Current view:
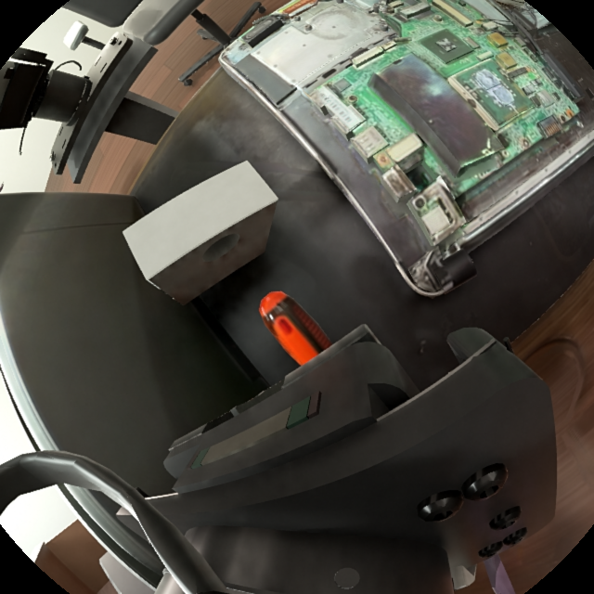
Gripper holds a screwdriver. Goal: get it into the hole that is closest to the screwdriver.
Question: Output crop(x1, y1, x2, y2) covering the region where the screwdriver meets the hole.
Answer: crop(160, 200, 340, 380)
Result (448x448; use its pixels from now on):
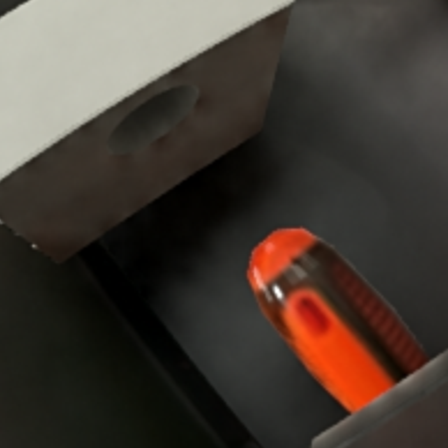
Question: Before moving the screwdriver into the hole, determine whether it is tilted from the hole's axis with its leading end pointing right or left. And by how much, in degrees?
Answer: 5 deg left
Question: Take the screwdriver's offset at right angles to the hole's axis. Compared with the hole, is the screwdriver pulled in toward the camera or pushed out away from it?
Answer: Pushed out
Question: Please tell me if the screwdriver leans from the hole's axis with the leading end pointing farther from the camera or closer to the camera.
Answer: Closer
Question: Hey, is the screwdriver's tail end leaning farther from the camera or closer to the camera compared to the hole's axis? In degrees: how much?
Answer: 6 deg farther
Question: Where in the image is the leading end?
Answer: (264, 240)
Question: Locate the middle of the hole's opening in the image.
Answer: (153, 121)
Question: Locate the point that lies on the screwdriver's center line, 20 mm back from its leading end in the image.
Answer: (336, 322)
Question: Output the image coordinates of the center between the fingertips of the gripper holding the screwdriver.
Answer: (433, 410)
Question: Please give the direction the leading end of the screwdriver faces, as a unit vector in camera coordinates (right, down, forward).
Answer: [-0.65, -0.76, -0.09]
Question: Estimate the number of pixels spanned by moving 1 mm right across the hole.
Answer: 5.5
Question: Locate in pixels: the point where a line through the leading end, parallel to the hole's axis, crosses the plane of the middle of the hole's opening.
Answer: (176, 114)
